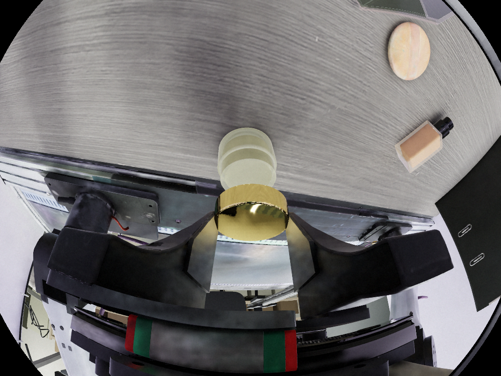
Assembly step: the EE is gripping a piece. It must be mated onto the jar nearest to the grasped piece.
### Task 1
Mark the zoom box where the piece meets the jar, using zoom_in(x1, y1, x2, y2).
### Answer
zoom_in(180, 110, 310, 240)
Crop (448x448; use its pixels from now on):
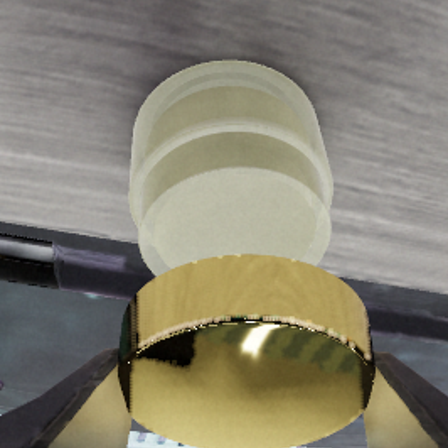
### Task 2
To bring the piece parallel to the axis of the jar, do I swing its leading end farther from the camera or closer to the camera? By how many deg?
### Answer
0°
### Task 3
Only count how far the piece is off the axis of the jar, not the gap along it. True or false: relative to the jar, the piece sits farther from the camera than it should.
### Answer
True
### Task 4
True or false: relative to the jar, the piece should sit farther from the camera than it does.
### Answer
False
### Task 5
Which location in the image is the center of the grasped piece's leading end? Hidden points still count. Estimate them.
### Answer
[245, 337]
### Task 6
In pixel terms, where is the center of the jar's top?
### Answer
[235, 241]
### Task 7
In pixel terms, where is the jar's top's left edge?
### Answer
[139, 250]
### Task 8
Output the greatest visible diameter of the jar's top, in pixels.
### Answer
193 px
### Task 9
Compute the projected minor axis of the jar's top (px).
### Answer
133 px
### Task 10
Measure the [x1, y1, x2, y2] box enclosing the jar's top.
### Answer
[138, 167, 331, 301]
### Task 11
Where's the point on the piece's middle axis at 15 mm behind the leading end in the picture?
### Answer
[246, 395]
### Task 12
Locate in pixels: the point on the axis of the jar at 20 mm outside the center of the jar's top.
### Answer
[241, 305]
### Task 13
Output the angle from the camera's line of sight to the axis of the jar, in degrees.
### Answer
47°
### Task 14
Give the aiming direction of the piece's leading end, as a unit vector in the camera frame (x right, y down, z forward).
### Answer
[-0.01, -0.75, 0.66]
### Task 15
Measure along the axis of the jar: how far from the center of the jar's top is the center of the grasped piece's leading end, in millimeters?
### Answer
27 mm
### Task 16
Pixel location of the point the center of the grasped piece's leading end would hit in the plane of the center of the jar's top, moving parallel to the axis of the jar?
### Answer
[236, 246]
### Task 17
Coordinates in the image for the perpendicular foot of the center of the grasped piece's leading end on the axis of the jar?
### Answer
[244, 331]
